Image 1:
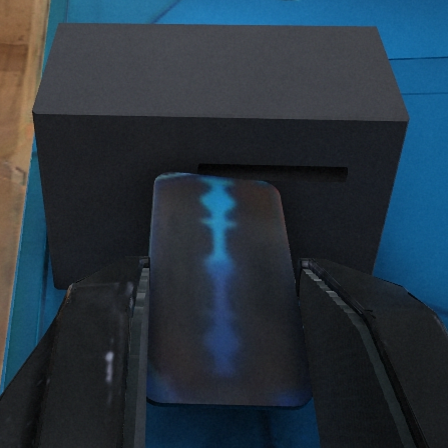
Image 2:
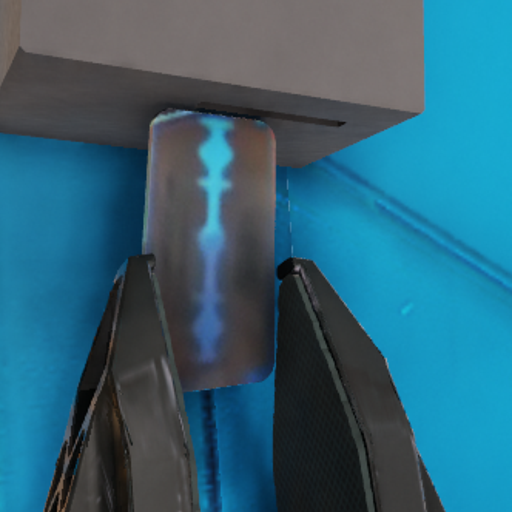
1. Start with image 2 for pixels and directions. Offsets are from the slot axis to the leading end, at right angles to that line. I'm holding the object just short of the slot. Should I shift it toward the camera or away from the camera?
I should shift it away from the camera.

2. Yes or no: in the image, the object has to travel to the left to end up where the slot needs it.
No

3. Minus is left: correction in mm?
8.4 mm

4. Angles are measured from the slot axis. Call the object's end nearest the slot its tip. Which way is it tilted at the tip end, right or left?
right

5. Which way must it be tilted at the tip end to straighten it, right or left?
left

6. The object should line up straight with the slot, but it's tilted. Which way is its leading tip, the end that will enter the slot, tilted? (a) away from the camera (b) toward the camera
b
